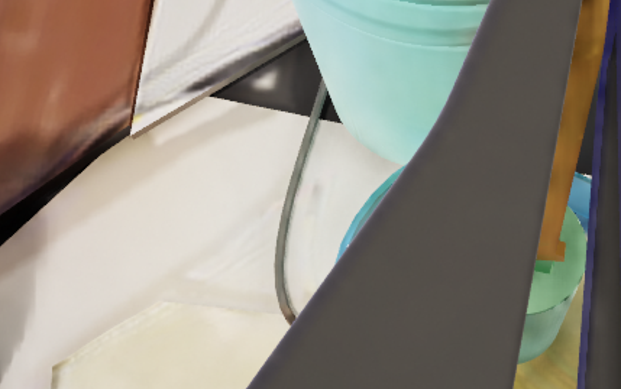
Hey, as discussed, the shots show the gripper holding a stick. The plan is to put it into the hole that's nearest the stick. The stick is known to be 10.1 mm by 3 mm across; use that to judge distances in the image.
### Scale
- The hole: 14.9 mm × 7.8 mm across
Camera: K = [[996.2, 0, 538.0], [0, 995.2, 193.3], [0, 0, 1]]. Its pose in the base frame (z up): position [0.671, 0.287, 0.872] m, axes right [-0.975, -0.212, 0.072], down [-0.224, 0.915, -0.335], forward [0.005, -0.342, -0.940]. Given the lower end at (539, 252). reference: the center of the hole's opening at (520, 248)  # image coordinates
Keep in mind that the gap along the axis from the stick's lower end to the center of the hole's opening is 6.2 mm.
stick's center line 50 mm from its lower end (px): (555, 158)
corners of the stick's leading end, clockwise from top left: (515, 243), (565, 247), (564, 261), (514, 258)
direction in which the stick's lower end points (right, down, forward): [-0.05, 0.34, 0.94]
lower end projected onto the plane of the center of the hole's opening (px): (537, 261)
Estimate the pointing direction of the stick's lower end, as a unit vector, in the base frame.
[-0.03, 0.00, -1.00]
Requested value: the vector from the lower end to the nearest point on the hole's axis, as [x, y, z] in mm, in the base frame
[3.9, -1.7, 0.0]
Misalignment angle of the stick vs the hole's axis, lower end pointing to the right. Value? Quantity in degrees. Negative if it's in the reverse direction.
+1
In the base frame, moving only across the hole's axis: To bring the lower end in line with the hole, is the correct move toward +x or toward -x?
+x
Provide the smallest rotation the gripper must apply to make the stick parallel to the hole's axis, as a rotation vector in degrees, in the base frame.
[0, -1, 0]
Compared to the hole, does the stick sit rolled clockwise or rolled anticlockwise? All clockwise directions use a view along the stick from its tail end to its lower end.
anticlockwise
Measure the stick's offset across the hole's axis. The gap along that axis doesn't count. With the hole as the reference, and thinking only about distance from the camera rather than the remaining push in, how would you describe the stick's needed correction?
Further from the camera
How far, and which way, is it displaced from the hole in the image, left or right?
3.9 mm right
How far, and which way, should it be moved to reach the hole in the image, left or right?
3.9 mm left
